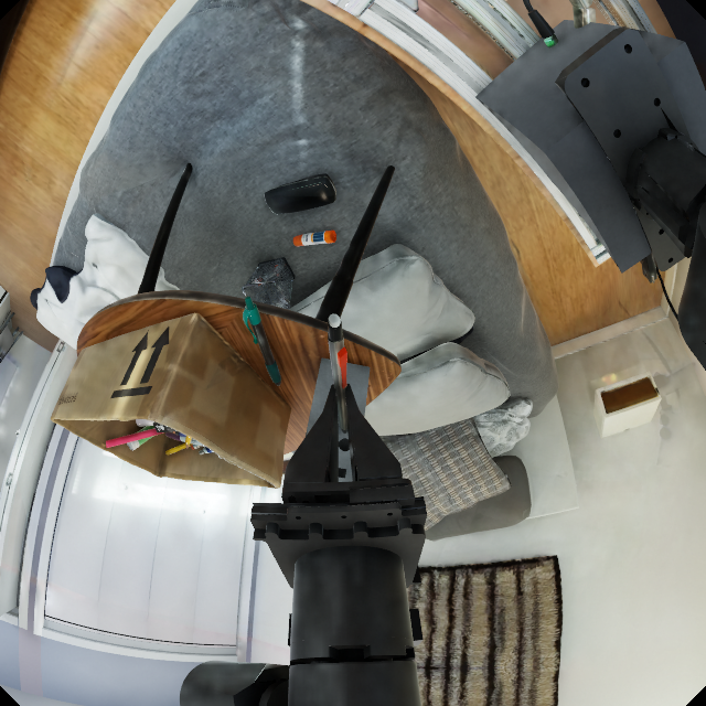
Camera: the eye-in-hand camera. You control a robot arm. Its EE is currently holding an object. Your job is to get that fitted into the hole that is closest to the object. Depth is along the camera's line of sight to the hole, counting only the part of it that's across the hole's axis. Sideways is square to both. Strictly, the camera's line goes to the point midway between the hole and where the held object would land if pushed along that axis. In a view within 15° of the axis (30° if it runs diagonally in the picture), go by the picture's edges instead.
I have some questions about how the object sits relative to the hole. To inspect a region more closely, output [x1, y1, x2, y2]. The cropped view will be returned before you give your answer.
[280, 390, 400, 510]
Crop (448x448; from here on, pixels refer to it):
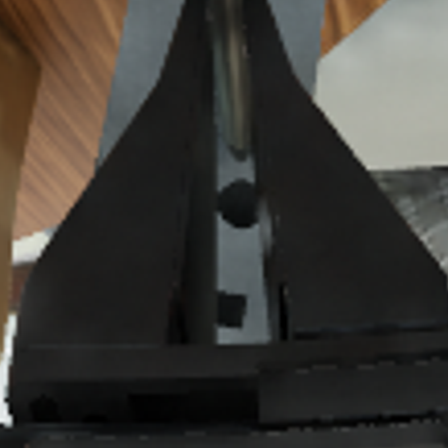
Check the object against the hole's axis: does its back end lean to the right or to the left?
Left
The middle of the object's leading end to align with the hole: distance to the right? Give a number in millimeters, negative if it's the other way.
4
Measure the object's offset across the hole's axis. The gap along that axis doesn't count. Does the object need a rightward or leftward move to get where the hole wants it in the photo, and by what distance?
Rightward, 4 mm
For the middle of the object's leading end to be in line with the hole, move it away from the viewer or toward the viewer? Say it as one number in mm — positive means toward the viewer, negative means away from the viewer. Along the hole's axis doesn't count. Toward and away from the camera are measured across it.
8
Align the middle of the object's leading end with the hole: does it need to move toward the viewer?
Yes
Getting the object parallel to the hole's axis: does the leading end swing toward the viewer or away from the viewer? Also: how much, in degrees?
Toward, 5°
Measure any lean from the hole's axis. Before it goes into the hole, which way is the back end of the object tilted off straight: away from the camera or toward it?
The back end is tilted 5° toward the camera.
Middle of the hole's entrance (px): (242, 204)
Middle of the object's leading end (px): (242, 159)
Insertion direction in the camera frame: [-0.16, 0.57, 0.80]
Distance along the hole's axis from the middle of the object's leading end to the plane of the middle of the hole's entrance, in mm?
Can't tell exactly at this size: about 0 to 18 mm. A closer look would settle it.
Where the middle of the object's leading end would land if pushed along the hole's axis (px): (238, 170)
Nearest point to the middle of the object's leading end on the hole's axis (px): (246, 194)
